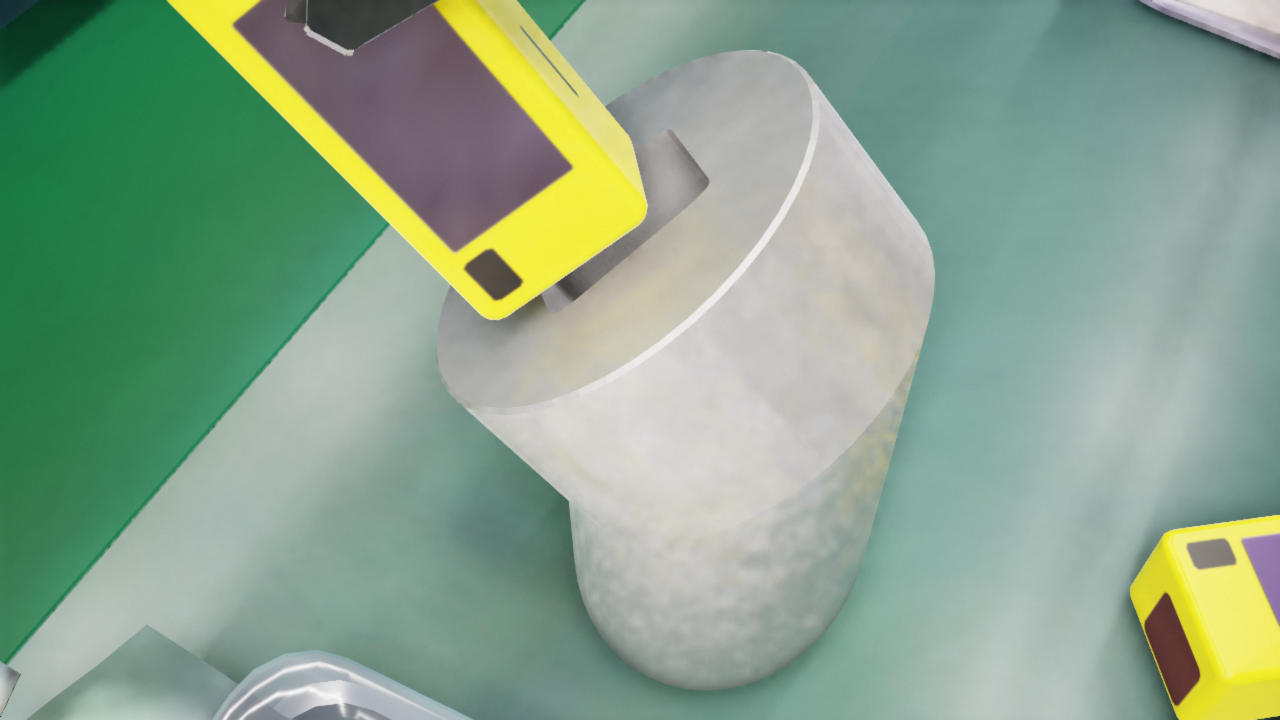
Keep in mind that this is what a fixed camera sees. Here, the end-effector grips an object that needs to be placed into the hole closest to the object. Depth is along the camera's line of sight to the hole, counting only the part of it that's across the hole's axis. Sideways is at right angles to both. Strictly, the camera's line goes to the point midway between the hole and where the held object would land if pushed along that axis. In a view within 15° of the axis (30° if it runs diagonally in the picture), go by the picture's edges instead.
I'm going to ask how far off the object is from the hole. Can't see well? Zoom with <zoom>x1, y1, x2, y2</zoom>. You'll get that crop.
<zoom>370, 0, 1010, 640</zoom>
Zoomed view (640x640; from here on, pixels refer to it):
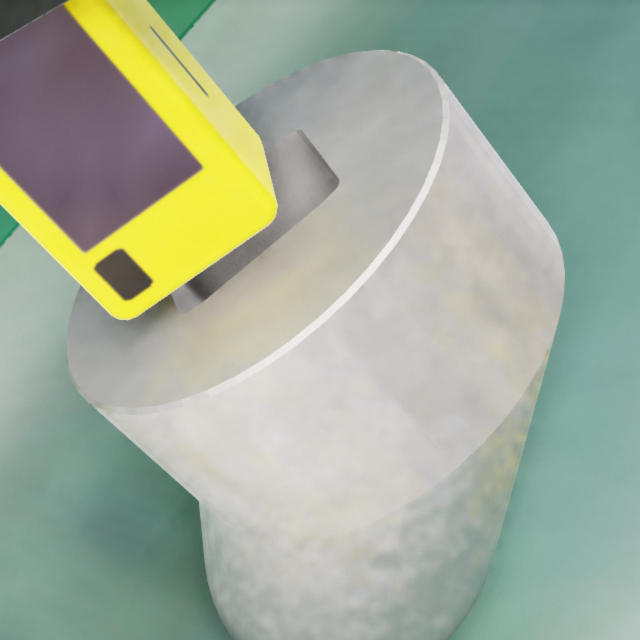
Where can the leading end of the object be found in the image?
(197, 236)
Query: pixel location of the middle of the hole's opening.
(242, 219)
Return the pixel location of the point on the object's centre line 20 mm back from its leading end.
(98, 126)
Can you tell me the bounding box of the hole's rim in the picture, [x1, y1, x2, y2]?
[152, 126, 343, 319]
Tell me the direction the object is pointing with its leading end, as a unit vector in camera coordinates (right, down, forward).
[0.58, 0.63, 0.52]
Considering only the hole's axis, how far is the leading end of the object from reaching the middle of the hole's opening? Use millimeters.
4.1 mm
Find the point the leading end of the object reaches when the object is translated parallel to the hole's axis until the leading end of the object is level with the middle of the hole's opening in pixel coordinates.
(217, 256)
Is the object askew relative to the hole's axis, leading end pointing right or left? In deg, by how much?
1° left
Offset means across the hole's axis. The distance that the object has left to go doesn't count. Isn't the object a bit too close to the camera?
Yes
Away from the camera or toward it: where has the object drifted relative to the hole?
Toward it
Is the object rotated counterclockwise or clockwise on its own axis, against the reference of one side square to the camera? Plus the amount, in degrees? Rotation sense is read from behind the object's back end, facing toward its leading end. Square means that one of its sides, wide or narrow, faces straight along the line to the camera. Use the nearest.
16° clockwise
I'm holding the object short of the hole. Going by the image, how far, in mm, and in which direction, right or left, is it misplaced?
5.8 mm, left
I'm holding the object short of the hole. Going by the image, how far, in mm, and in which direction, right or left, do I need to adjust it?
5.8 mm, right
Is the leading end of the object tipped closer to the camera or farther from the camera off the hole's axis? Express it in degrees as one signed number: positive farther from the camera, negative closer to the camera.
-1
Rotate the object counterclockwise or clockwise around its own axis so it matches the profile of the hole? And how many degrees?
9° counterclockwise
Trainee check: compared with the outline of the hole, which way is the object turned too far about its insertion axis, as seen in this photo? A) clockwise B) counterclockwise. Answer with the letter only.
A
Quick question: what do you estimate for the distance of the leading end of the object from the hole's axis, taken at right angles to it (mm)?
6.5
